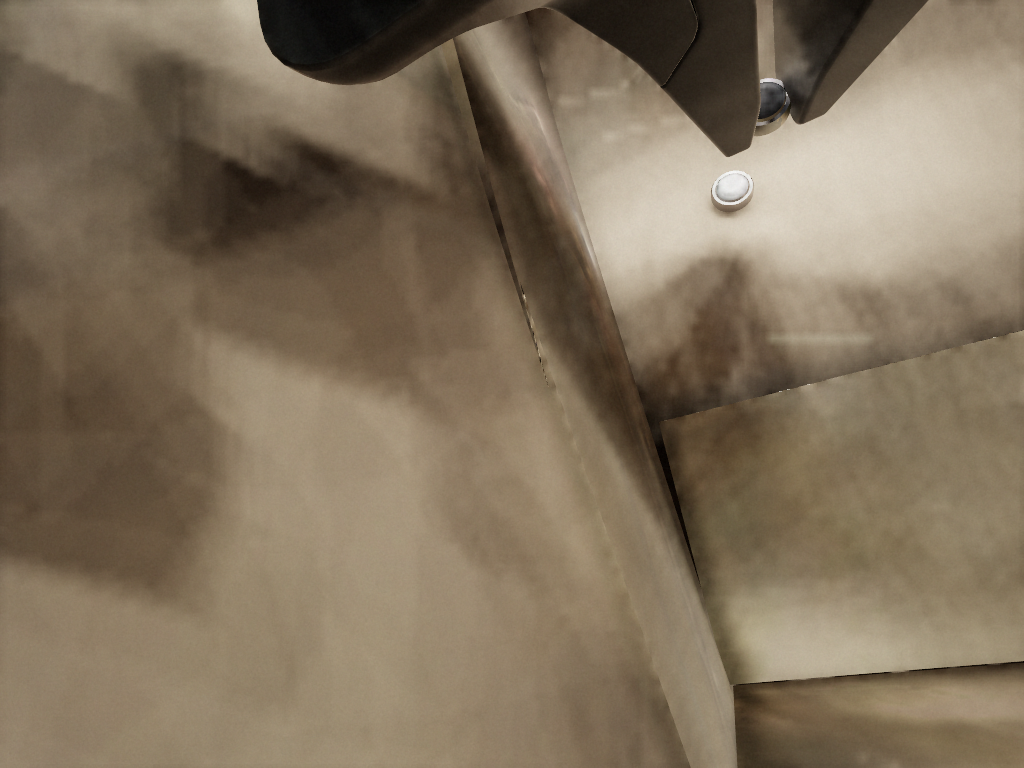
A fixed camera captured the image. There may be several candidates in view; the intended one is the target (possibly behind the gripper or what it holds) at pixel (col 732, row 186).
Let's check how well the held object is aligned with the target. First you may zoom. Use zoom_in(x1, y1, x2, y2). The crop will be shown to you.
zoom_in(700, 70, 870, 240)
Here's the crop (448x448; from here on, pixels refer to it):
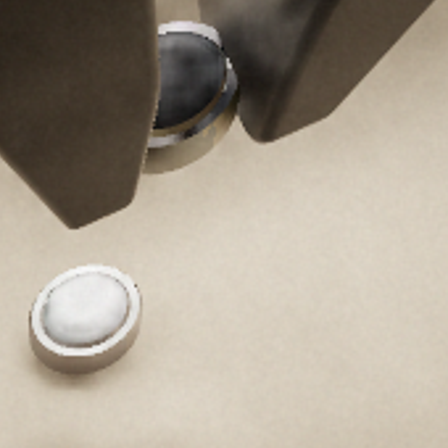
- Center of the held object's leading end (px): (161, 113)
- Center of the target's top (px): (85, 306)
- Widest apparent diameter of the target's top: 116 px
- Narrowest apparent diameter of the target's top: 91 px
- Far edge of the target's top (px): (88, 258)
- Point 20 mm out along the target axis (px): (90, 148)
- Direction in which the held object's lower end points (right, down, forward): [0.40, 0.10, 0.91]
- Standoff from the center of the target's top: 0.0234 m
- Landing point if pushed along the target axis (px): (141, 308)
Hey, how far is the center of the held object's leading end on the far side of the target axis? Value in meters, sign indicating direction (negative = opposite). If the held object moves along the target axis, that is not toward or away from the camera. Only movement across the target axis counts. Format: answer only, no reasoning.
-0.0007
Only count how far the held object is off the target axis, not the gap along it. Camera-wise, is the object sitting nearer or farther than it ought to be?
nearer
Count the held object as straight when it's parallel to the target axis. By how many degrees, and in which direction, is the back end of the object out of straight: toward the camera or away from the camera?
4.3°, toward the camera
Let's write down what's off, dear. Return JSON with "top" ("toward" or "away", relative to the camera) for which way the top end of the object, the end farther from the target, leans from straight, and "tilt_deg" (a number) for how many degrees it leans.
{"top": "toward", "tilt_deg": 4.3}
